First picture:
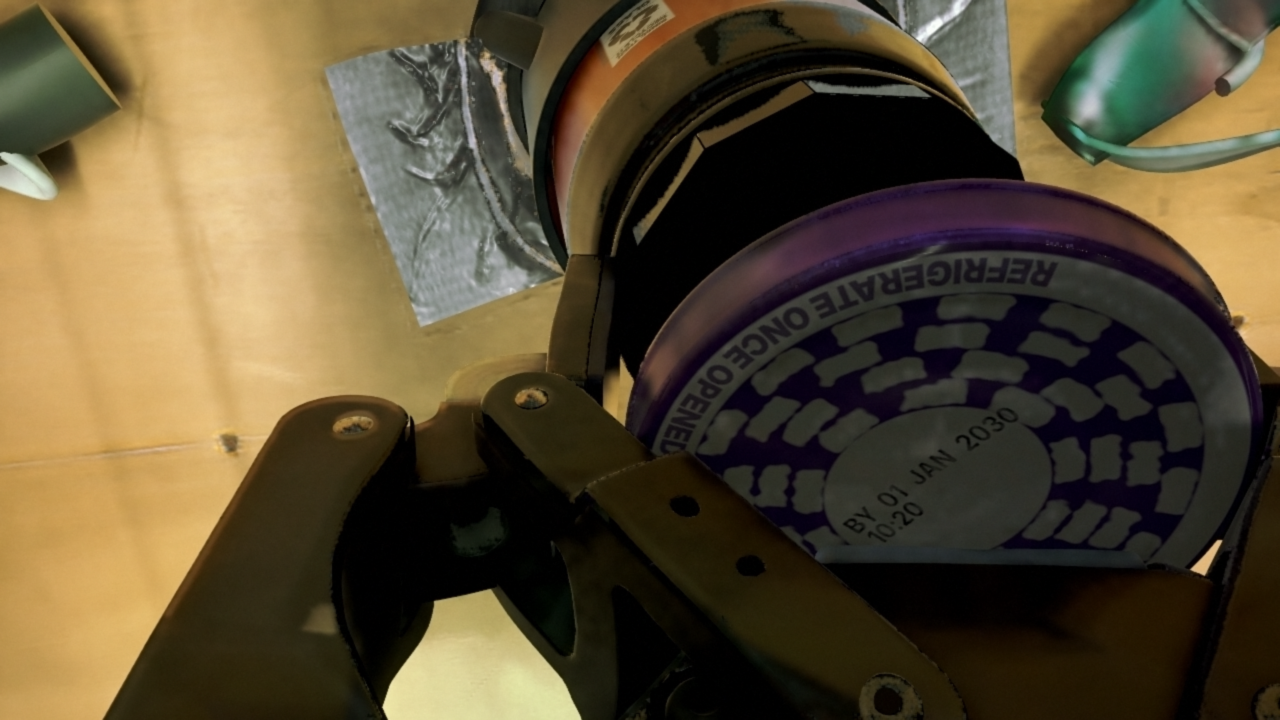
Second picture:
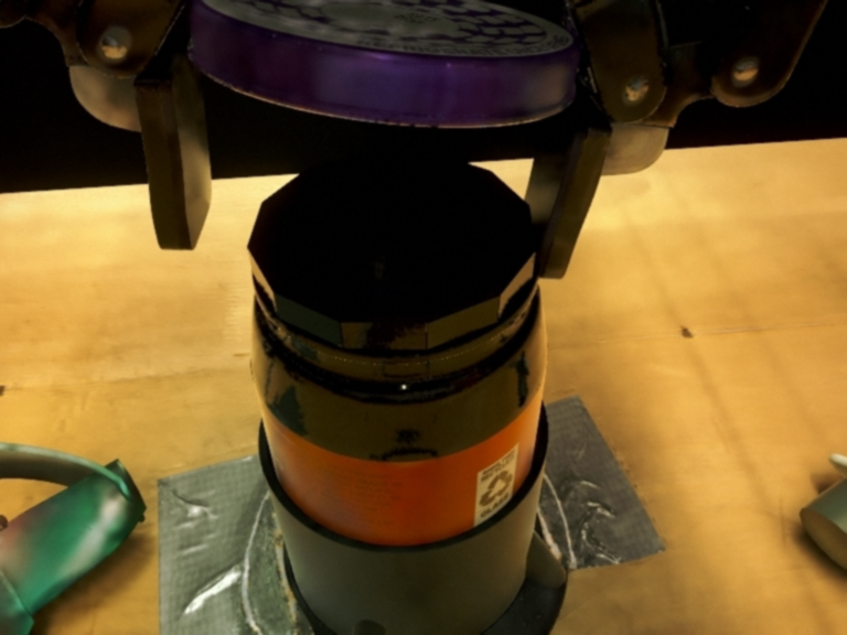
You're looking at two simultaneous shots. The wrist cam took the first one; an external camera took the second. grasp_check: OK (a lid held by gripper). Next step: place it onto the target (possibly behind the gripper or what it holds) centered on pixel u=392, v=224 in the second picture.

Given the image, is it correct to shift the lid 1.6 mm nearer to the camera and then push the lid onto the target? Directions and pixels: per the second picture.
Not yet. Tilt the lid's tail end 8 degrees to the left and 11 degrees nearer to the camera, pivoting on its leading end. Then make that move, and slide it straight on.
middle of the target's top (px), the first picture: [840, 304]
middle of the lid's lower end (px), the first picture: [922, 438]
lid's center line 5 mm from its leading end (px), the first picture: [930, 470]
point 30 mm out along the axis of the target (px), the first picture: [913, 411]
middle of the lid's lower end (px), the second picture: [386, 66]
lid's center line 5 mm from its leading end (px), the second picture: [388, 36]
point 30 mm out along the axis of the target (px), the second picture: [386, 89]
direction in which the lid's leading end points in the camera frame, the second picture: [-0.12, 0.84, 0.53]
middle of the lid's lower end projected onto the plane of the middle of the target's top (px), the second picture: [393, 220]
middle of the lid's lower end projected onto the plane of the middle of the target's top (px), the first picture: [838, 314]
